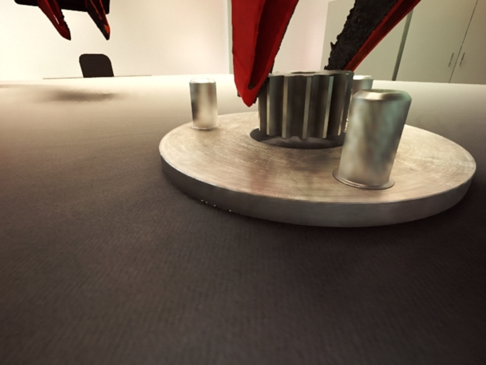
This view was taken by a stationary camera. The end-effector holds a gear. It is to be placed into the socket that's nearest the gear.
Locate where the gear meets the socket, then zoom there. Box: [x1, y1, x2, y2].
[220, 10, 390, 180]
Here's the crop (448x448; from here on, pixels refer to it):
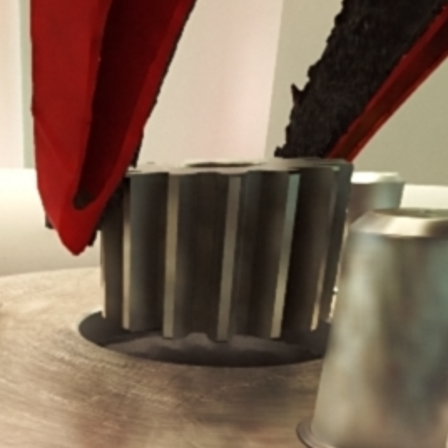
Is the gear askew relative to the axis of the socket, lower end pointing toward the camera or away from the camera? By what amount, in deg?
away, 1.8 degrees
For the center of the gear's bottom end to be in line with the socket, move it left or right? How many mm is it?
left, 0.3 mm
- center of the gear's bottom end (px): (211, 309)
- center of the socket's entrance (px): (207, 325)
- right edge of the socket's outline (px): (347, 332)
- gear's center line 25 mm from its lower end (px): (221, 167)
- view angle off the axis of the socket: 75.6 degrees
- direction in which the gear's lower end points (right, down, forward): [0.04, 0.89, 0.46]
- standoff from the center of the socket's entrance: 3.2 mm
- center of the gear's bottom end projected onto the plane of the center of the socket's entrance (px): (209, 325)
